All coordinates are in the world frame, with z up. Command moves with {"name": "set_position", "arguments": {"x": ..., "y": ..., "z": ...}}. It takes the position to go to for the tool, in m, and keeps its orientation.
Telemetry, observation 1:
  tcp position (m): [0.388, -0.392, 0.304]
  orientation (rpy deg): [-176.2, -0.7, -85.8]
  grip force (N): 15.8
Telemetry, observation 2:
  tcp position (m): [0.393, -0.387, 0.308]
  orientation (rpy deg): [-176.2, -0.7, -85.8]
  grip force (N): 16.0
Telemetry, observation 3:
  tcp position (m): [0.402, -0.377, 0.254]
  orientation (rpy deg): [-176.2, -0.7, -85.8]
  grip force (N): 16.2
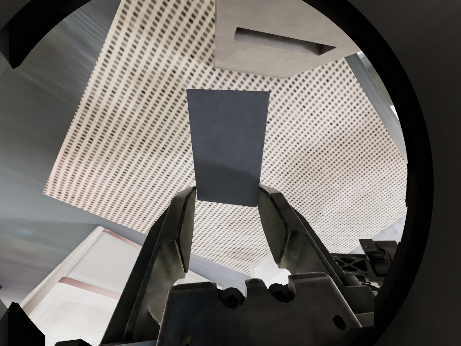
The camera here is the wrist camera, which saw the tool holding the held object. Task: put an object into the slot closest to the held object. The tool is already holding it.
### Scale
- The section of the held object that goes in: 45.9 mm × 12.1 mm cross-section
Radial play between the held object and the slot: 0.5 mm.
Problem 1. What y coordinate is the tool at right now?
-0.377 m

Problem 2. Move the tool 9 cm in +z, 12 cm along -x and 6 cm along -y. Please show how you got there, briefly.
Now at [0.402, -0.377, 0.254]
Move by [-0.120, -0.060, 0.090]
x: 0.402 - 0.120 = 0.282
y: -0.377 - 0.060 = -0.437
z: 0.254 + 0.090 = 0.344
Answer: {"name": "set_position", "arguments": {"x": 0.282, "y": -0.437, "z": 0.344}}

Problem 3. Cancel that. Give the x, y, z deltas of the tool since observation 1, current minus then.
[0.014, 0.015, -0.050]
